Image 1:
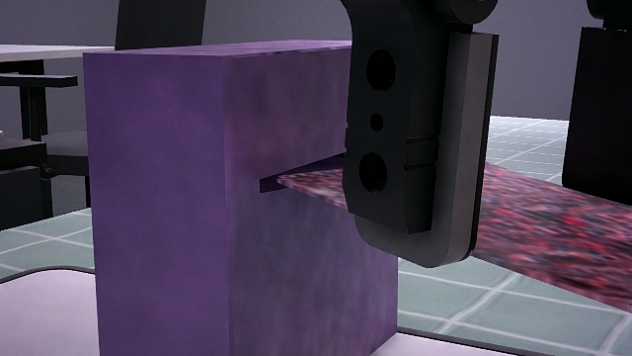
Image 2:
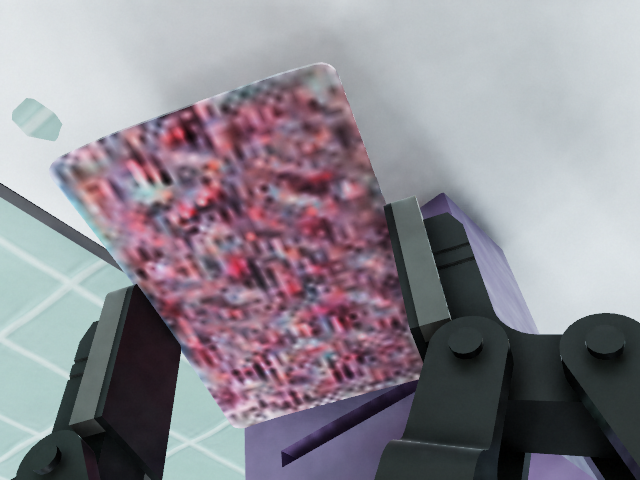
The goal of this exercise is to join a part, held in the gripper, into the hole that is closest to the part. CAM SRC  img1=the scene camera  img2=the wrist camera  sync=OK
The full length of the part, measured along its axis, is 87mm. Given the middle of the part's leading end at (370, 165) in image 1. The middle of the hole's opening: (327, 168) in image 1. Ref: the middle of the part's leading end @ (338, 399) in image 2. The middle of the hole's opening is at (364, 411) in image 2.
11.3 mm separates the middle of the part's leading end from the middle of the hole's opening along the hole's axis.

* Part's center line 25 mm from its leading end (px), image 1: (452, 192)
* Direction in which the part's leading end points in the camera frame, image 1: [-0.64, -0.23, 0.73]
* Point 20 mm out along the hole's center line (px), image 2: (313, 381)
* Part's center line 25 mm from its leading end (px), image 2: (303, 335)
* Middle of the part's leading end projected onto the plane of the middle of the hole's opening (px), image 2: (366, 416)
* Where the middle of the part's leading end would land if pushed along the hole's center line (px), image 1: (326, 161)
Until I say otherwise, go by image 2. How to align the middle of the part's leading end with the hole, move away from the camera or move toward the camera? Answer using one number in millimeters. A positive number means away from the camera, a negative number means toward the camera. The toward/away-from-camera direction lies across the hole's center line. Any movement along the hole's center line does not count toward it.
1.6
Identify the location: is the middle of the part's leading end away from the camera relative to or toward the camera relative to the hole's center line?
Toward
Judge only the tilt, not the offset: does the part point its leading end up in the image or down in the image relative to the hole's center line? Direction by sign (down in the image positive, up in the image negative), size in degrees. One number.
20.4
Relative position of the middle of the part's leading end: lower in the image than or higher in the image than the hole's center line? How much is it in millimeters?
Lower, 0.7 mm
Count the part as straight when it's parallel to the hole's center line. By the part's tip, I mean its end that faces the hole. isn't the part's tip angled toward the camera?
no
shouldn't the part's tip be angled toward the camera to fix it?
yes
